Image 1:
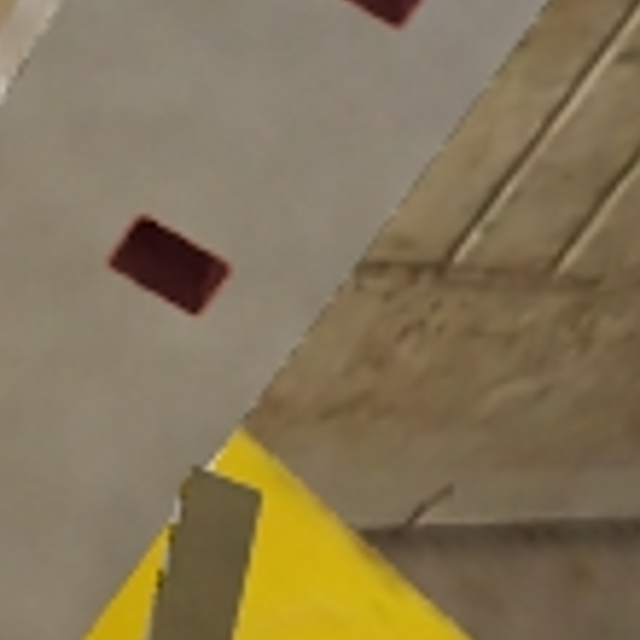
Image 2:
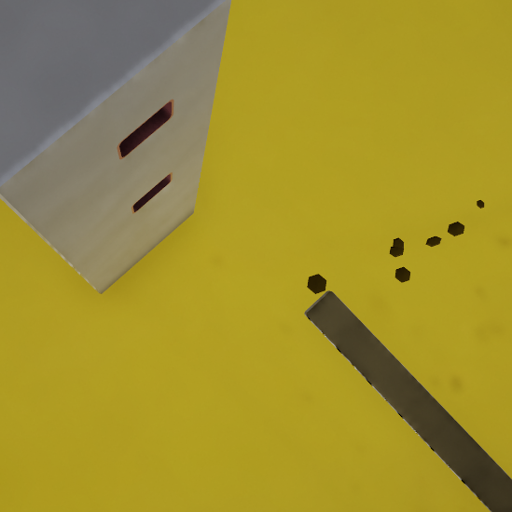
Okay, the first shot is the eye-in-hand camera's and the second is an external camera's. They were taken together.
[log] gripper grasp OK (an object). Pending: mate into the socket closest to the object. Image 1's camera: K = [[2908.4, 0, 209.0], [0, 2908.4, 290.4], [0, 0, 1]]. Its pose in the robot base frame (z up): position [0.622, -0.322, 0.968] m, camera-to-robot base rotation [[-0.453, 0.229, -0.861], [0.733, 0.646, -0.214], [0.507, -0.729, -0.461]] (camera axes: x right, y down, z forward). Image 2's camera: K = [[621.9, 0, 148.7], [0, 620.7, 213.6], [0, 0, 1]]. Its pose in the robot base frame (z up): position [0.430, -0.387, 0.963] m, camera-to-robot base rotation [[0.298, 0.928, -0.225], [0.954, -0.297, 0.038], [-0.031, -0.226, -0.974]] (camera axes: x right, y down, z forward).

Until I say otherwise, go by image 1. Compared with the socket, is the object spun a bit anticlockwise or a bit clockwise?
anticlockwise
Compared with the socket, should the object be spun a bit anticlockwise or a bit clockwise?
clockwise
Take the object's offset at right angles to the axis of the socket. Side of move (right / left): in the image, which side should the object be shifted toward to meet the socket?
Left
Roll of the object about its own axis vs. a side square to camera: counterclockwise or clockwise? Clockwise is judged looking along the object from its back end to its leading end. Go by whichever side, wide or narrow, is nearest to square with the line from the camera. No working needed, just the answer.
clockwise
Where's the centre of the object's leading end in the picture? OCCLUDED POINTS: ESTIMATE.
(222, 489)
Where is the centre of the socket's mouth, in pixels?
(169, 265)
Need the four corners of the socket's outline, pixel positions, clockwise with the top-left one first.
(141, 213), (231, 266), (196, 316), (106, 264)
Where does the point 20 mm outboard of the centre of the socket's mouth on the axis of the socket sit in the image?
(139, 378)
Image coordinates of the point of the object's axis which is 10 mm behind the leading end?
(204, 568)
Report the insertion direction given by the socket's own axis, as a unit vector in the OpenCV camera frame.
[0.11, -0.47, 0.87]
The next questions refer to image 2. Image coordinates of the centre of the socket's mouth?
(152, 193)
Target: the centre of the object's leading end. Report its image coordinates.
(316, 301)
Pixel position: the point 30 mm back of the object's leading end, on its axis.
(441, 432)
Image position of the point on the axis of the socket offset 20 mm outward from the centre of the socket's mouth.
(224, 271)
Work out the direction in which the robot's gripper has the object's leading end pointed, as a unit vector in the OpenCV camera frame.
[-0.68, -0.73, 0.11]
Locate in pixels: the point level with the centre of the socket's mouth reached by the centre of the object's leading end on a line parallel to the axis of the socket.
(183, 161)
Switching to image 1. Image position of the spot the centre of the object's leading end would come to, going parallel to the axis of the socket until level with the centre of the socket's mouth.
(265, 279)
